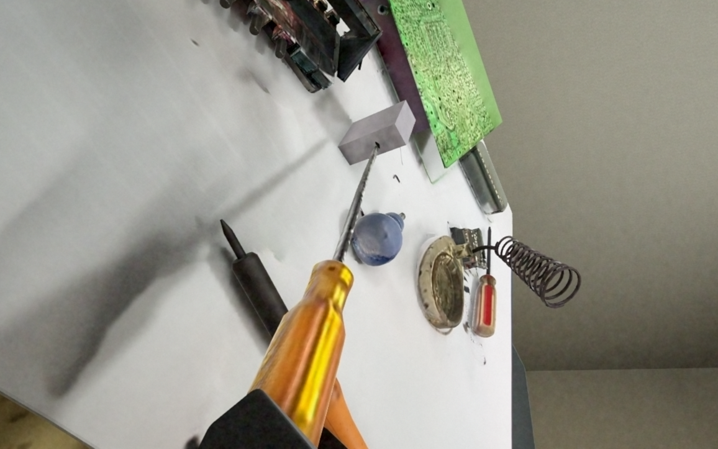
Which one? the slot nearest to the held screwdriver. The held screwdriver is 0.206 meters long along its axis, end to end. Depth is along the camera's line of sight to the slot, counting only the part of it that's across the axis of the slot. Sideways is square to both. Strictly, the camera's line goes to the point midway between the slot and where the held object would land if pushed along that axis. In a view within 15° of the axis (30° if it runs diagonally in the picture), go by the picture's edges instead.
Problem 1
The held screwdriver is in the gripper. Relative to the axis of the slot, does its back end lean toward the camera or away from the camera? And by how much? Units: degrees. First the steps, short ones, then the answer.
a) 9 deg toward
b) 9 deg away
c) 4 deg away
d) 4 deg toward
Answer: If it were straight, the held screwdriver would be seen about 34° from end-on
It's seen about 25° from end-on
Its back end leans 34 - 25 = 9° toward the camera, so its leading end points away from the camera
Final answer: a
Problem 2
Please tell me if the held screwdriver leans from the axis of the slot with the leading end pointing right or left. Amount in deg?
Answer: Left, 2 deg
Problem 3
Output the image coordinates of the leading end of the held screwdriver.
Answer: (377, 146)
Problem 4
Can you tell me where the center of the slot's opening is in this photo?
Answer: (377, 144)
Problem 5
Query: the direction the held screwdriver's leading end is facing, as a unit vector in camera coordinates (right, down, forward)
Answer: [0.13, -0.54, 0.83]
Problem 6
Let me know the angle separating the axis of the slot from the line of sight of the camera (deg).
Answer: 34 deg
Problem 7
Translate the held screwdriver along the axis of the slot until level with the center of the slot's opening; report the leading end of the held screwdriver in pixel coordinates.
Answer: (377, 145)
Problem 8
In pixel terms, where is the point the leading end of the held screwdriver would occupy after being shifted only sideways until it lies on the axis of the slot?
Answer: (377, 146)
